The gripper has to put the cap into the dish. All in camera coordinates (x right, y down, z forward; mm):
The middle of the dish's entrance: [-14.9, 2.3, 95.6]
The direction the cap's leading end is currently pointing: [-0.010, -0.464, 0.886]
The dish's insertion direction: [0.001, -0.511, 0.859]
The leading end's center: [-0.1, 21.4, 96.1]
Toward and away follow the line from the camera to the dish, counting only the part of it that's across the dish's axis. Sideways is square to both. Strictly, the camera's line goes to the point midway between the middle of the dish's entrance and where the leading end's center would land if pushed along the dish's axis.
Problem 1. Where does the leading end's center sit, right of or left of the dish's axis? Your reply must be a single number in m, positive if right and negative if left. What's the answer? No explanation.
+0.0169

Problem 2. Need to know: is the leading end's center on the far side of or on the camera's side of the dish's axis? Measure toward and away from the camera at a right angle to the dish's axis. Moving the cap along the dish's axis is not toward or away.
Far side

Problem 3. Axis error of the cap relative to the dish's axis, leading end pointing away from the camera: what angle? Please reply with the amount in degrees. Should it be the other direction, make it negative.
+3
